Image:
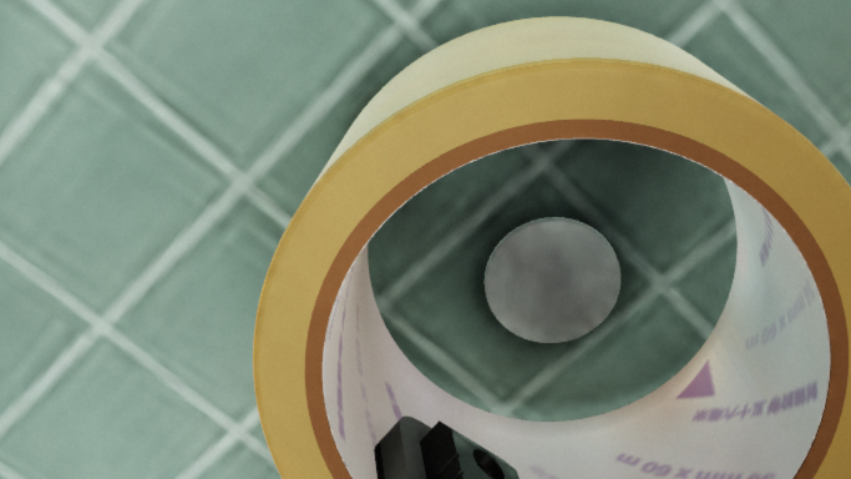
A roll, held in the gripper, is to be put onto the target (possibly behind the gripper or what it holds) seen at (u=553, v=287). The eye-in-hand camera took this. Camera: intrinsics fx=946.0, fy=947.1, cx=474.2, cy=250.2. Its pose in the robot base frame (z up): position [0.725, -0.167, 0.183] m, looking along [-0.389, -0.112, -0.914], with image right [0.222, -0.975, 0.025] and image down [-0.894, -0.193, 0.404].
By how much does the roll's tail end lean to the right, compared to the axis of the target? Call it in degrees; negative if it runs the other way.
-1

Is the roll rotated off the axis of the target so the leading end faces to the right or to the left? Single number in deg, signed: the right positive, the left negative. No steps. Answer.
1

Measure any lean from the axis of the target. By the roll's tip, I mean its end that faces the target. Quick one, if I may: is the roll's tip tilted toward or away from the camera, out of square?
Away

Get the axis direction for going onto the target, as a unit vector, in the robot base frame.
[0.00, 0.00, -1.00]

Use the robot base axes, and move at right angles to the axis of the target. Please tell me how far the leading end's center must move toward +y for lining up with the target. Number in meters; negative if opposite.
-0.003

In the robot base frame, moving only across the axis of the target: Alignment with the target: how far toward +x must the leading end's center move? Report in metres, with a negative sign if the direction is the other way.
-0.008

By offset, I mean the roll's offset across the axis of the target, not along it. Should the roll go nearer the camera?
No

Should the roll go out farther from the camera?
Yes

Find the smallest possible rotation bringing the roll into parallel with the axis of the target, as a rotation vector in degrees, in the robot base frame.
[3, -4, 0]

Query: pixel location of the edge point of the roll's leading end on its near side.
[496, 23]

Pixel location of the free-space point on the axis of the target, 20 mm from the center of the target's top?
[564, 334]

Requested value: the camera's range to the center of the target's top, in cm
19.8 cm

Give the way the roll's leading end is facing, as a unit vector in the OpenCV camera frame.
[0.01, -0.34, 0.94]

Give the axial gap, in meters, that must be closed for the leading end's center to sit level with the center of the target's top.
0.005 m

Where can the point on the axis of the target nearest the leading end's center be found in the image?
[556, 298]

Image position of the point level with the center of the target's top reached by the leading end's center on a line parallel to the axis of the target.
[549, 248]

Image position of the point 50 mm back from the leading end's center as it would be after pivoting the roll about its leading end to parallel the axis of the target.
[584, 394]

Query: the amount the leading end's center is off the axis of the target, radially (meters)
0.009 m
